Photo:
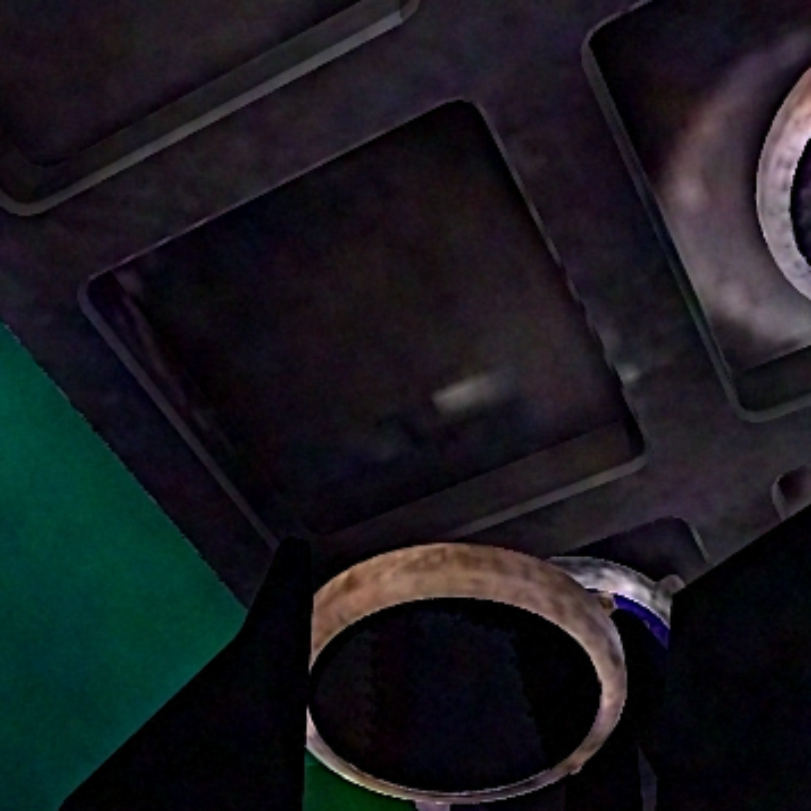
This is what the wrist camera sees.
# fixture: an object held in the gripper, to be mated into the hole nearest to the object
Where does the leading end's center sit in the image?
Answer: (452, 658)
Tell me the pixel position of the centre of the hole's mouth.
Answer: (378, 379)
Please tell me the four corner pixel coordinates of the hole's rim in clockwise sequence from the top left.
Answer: (68, 289), (472, 88), (658, 460), (309, 593)
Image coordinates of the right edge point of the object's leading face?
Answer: (617, 661)
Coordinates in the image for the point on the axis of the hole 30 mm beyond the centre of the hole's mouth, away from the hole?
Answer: (372, 514)
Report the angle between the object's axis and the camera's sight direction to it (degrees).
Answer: 47°
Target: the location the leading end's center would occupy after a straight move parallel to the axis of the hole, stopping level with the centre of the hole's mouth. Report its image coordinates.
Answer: (448, 492)
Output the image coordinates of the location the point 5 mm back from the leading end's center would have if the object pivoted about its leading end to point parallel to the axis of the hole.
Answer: (453, 686)
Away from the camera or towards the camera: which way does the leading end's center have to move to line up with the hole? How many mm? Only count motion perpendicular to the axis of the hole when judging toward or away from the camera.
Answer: Towards, 21.3 mm
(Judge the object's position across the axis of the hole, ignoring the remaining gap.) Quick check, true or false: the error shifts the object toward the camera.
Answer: False
